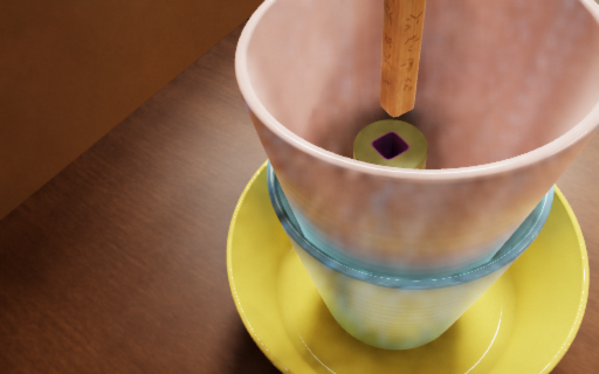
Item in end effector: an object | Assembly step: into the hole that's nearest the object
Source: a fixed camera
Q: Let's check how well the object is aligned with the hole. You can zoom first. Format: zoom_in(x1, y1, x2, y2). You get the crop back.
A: zoom_in(280, 0, 500, 220)
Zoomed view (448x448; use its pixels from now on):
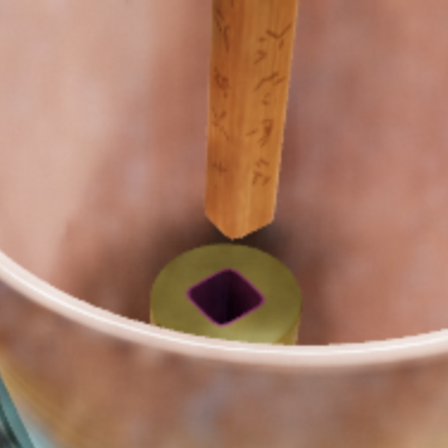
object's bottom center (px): (238, 217)
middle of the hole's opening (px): (225, 296)
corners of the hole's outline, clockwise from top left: (184, 292), (230, 266), (267, 300), (219, 327)
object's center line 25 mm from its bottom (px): (251, 43)
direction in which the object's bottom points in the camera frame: [0.12, 0.60, 0.79]
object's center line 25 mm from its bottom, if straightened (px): (250, 43)
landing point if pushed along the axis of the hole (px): (230, 321)
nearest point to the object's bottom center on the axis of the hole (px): (231, 192)
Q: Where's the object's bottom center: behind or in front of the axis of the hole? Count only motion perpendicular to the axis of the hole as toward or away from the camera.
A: in front
